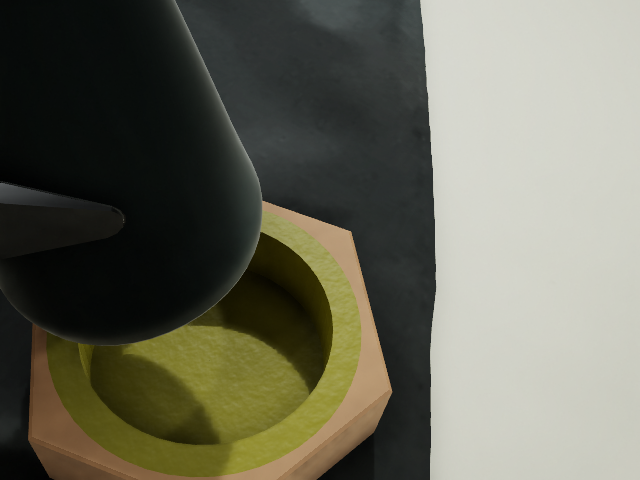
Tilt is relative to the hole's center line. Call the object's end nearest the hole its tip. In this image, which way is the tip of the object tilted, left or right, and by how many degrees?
Right, 14 degrees

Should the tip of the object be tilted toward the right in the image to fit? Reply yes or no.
no

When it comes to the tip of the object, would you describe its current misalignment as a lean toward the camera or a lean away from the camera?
Toward

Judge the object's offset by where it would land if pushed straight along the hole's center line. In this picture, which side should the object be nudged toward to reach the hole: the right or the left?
It should be nudged toward the right.

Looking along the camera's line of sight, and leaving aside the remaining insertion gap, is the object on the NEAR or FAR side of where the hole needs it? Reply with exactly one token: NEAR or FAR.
FAR
